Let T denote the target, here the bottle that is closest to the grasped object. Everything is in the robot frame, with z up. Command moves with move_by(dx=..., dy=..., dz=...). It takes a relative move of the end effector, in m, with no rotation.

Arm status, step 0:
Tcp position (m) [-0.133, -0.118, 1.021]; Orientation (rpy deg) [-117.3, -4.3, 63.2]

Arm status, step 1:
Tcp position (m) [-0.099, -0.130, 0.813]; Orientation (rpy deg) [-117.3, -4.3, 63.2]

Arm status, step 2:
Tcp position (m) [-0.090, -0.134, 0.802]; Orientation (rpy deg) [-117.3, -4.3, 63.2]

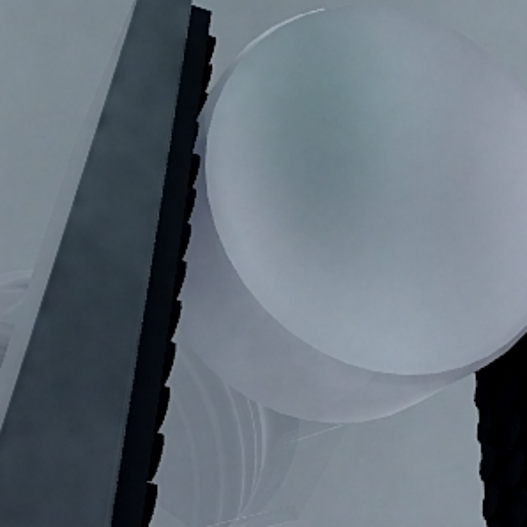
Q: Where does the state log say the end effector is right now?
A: [-0.090, -0.134, 0.802]
